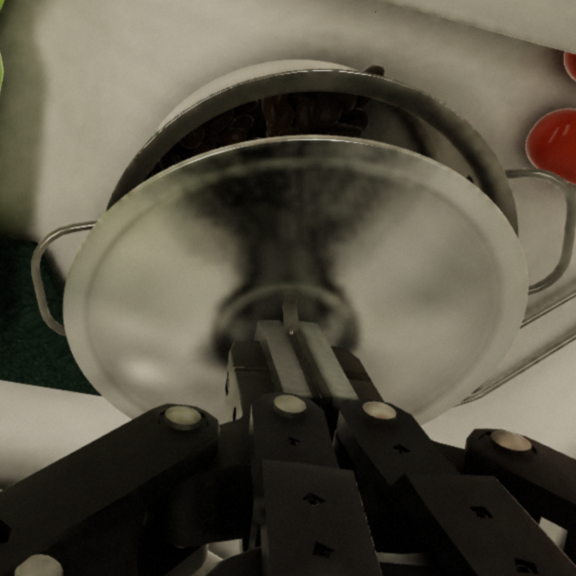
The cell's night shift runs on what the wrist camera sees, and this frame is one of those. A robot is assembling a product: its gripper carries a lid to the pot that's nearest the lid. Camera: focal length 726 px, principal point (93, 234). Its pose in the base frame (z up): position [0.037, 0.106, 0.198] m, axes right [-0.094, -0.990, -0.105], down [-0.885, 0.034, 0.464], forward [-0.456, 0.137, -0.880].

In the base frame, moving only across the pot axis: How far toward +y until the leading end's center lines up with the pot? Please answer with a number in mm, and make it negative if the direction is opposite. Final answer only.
-6

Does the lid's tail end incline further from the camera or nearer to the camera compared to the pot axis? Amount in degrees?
Further, 11.1 degrees

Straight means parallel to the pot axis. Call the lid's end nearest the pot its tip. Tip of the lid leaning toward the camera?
Yes

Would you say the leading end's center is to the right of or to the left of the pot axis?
Left

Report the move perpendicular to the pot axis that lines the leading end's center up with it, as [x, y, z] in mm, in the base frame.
[2.9, -6.2, 0.0]

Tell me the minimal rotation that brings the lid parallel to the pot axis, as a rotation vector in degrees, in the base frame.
[0, 12, 0]

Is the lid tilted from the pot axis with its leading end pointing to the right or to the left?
Right

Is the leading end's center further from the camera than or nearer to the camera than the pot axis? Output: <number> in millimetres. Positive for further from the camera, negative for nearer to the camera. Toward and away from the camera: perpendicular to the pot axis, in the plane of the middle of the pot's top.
1

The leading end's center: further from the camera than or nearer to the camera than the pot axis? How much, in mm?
Further, 1 mm
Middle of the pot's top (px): (299, 269)
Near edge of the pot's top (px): (253, 76)
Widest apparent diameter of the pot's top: 426 px
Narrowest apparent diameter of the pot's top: 353 px
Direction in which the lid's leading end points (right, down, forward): [0.09, -0.63, 0.77]
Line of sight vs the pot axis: 31.5 degrees
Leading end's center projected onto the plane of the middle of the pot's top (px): (273, 280)
